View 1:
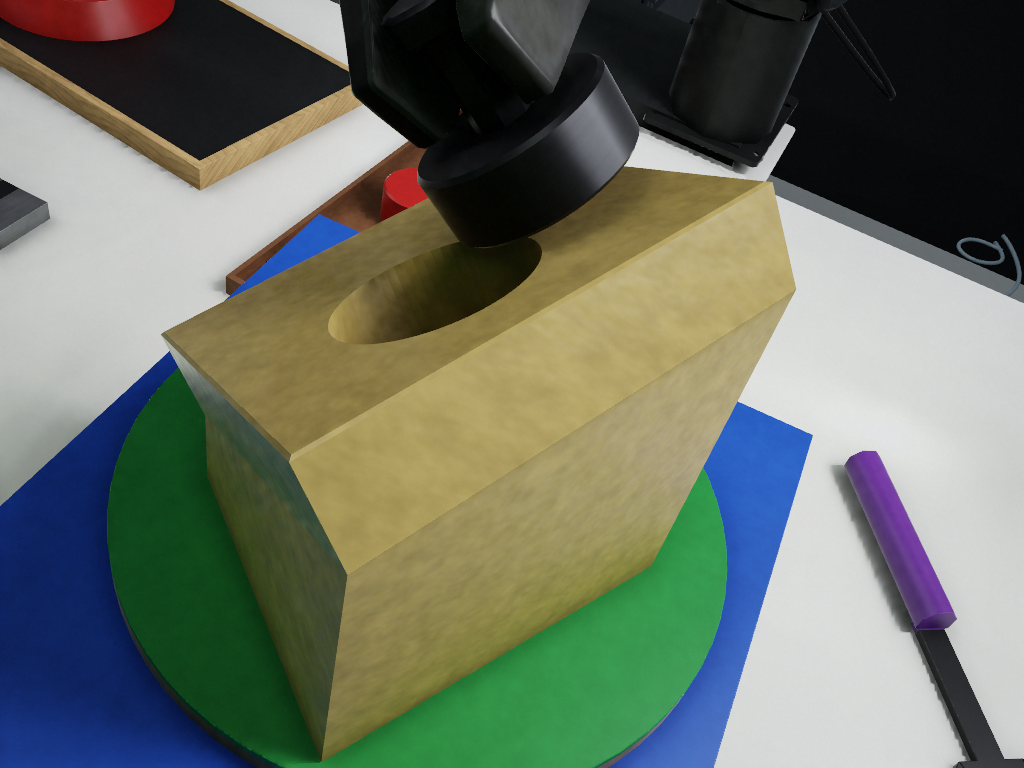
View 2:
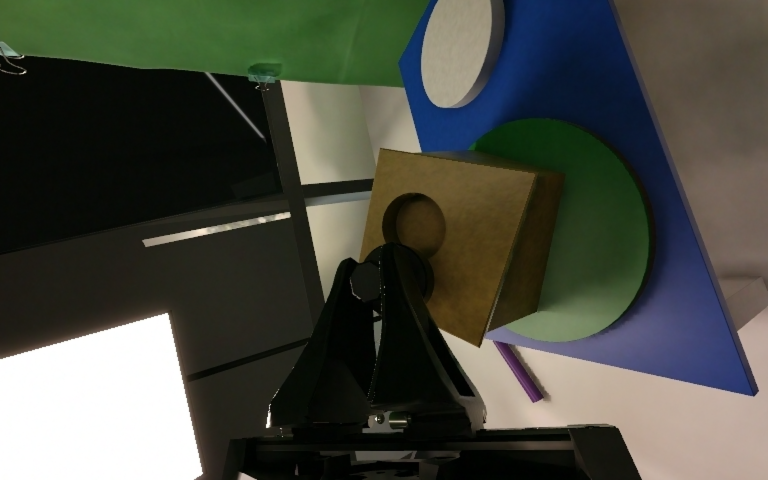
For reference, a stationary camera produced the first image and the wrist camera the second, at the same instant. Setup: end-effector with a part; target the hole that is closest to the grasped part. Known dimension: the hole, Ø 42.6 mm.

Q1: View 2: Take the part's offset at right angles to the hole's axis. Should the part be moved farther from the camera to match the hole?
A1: No
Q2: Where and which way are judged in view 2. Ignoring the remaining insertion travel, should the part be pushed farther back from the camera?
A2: No.
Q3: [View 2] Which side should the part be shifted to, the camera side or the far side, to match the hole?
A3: The camera side, 15.4 mm.
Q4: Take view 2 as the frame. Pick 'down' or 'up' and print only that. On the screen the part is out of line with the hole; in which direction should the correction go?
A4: up
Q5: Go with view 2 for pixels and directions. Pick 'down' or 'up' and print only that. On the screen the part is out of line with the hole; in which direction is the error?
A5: down
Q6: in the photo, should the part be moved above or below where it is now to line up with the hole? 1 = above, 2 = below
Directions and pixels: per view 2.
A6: 1
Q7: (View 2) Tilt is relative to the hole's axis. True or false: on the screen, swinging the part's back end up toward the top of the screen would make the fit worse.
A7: True
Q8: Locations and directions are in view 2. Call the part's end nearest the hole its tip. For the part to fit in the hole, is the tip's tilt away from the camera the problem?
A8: Yes
